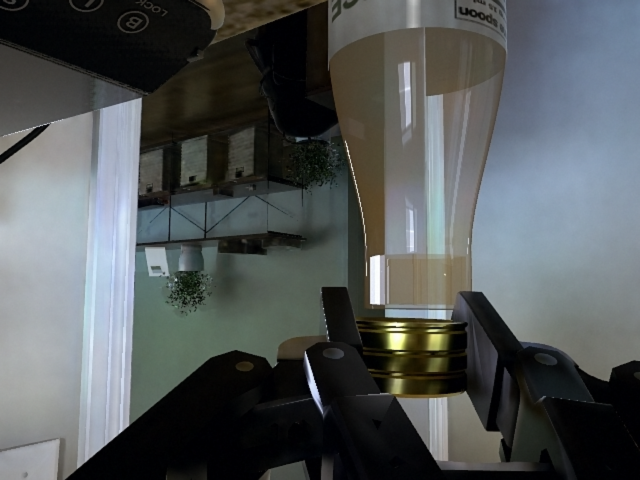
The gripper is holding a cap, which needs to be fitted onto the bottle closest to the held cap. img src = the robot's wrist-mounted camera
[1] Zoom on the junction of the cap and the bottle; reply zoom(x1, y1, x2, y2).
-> zoom(270, 170, 520, 420)
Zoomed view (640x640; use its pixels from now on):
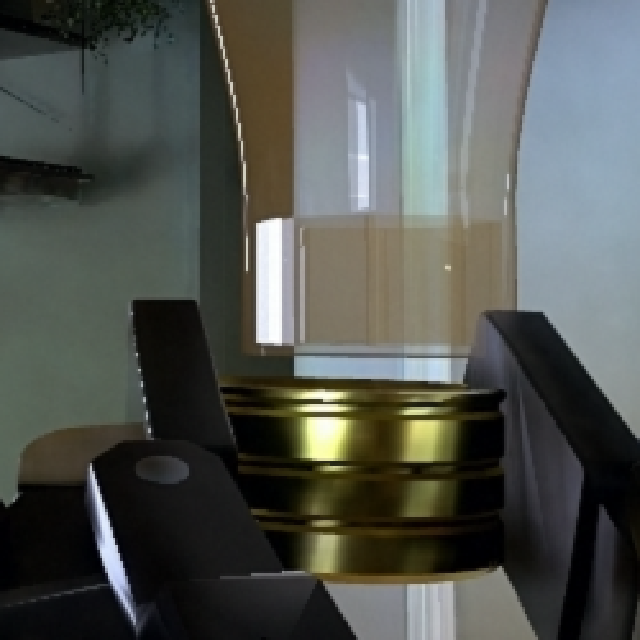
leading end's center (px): [342, 383]
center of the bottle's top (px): [378, 354]
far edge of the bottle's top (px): [376, 352]
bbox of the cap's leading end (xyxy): [184, 376, 505, 391]
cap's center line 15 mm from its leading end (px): [341, 524]
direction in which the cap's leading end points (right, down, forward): [0.02, -1.00, 0.10]
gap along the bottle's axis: 2.8 mm
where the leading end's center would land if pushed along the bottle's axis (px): [342, 357]
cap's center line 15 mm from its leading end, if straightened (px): [343, 524]
